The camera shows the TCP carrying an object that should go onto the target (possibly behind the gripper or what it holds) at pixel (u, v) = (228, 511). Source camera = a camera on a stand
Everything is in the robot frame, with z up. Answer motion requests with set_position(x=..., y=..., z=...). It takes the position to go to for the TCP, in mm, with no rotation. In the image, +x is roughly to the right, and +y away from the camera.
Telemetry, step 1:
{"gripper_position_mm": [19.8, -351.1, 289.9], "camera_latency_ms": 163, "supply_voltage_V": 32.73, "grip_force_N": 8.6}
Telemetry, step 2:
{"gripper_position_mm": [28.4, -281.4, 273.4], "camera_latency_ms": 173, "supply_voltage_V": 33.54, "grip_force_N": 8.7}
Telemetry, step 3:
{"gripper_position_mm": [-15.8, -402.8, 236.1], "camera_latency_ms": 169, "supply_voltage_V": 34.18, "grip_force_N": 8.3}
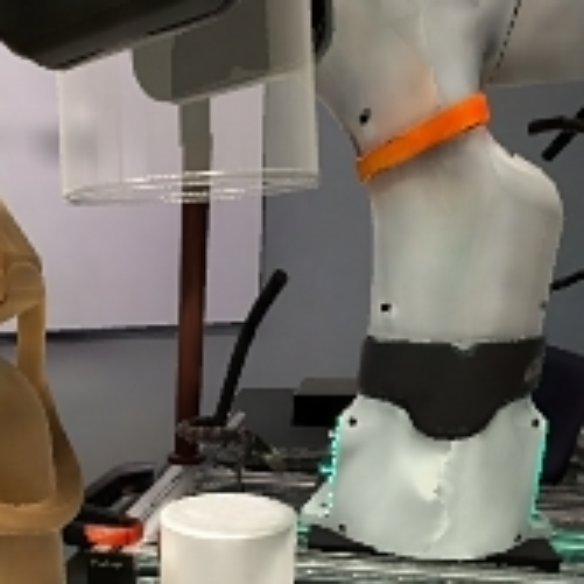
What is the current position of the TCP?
[-15.8, -402.8, 236.1]
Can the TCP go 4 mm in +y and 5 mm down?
set_position(x=-15.8, y=-398.8, z=231.1)
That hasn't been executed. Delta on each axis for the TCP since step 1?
[-35.6, -51.7, -53.8]
